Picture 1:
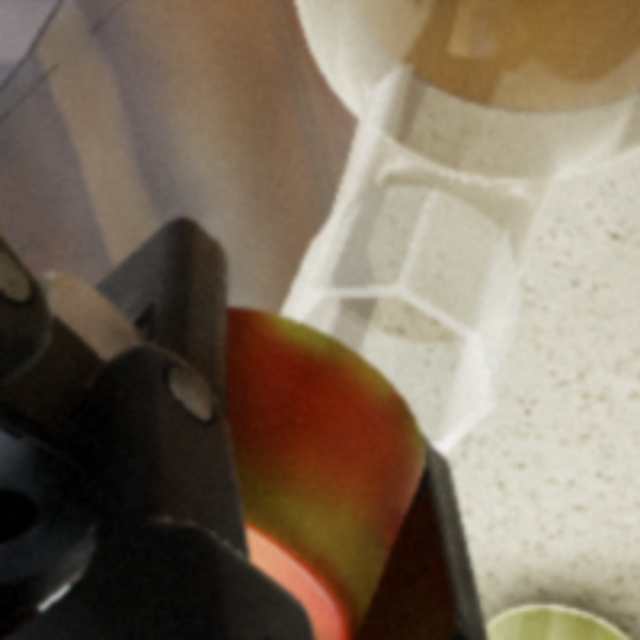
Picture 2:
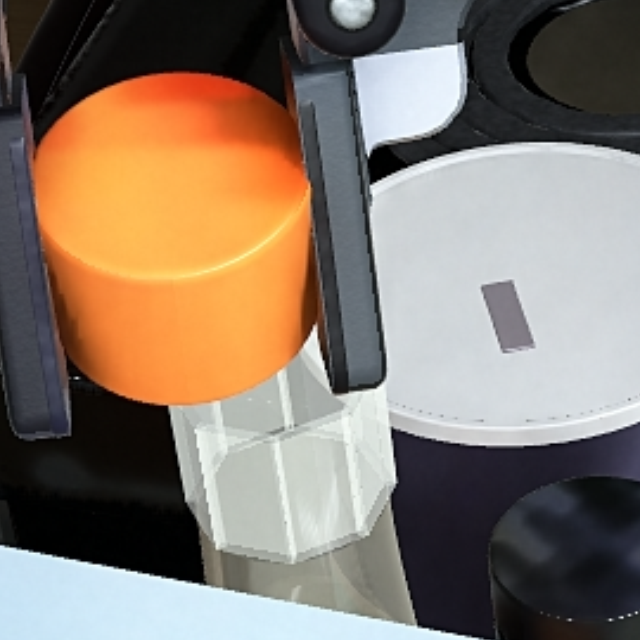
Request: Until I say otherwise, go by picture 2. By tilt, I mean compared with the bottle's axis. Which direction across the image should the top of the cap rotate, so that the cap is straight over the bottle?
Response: Left

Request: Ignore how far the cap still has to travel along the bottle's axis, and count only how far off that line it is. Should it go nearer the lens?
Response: No

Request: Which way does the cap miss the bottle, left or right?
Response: left

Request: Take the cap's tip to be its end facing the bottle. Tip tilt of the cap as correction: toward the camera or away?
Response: As correction, the tip should be tilted 12° toward the camera.
